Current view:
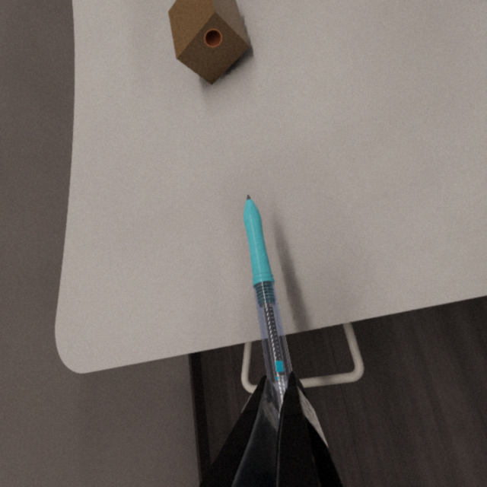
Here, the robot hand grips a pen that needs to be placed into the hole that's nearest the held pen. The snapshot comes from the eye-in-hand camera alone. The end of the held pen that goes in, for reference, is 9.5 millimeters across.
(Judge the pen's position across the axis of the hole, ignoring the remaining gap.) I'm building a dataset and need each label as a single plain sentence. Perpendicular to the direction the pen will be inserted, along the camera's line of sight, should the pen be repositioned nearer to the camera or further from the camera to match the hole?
It should be repositioned further from the camera.
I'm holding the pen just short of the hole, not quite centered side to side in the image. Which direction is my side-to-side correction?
Rightward.
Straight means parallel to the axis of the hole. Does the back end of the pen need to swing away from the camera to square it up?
Yes
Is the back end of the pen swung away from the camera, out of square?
No
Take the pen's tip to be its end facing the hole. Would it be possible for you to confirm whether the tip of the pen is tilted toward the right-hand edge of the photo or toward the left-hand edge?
It is tilted toward the right-hand edge.
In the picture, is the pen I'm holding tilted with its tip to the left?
No
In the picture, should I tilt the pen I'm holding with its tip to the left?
Yes
